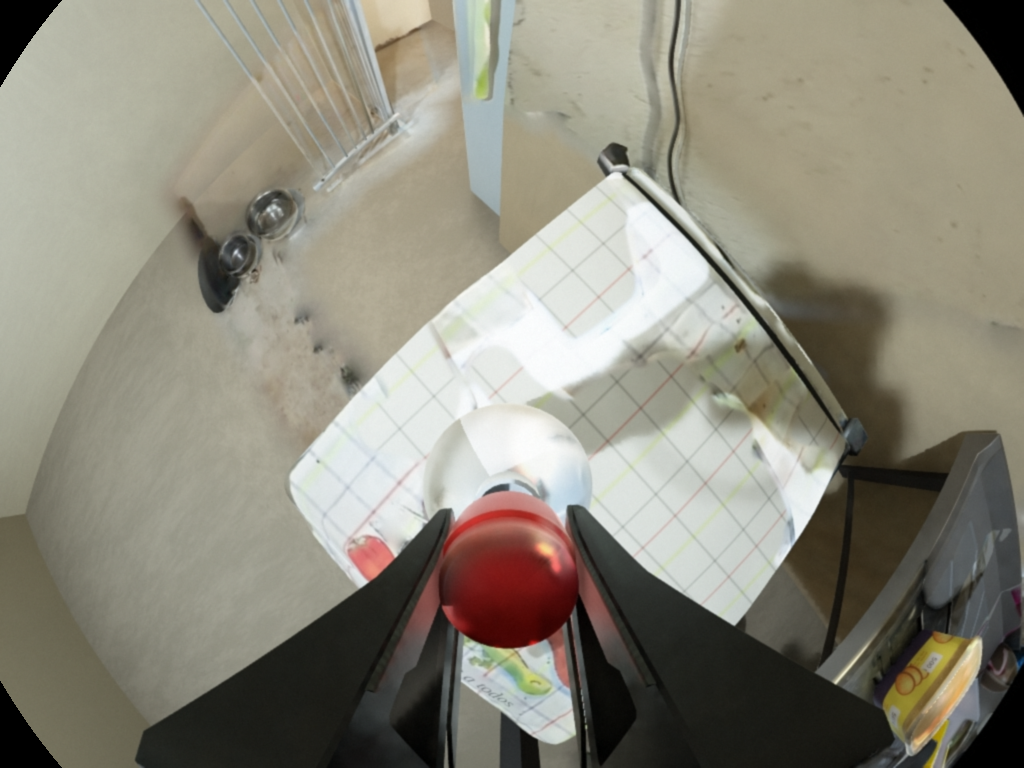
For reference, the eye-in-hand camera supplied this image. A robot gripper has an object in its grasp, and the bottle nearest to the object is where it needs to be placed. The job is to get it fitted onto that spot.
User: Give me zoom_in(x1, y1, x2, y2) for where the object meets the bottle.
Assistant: zoom_in(380, 400, 590, 610)
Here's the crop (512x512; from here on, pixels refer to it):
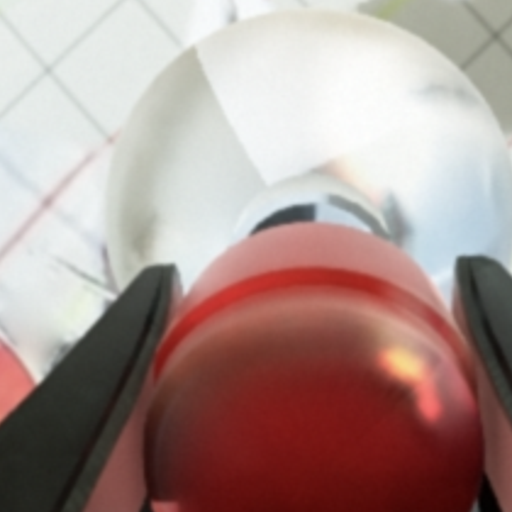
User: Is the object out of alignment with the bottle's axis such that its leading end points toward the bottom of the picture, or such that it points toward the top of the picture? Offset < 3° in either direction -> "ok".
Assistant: ok
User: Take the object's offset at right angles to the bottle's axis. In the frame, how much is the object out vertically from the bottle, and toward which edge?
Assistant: 1.6 mm, toward the bottom edge
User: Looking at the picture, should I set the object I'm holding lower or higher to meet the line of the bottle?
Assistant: higher
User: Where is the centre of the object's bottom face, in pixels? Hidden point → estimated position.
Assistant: (313,353)
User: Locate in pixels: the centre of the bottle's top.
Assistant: (311,277)
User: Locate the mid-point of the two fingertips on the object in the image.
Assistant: (312,317)
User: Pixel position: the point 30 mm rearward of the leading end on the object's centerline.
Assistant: (314,476)
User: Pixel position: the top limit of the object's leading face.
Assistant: (313,219)
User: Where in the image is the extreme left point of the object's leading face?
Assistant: (175,351)
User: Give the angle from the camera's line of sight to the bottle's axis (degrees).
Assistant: 14°
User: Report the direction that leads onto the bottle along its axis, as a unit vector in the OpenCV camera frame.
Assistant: [-0.01, 0.08, 1.00]
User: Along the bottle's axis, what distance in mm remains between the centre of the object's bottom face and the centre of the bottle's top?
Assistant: Unclear when looking along the axis: roughly 15 to 29 mm. A side view would help.
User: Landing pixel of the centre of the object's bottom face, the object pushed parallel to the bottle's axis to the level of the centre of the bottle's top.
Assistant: (313,289)
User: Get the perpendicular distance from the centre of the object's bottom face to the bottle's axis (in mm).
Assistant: 1.6 mm
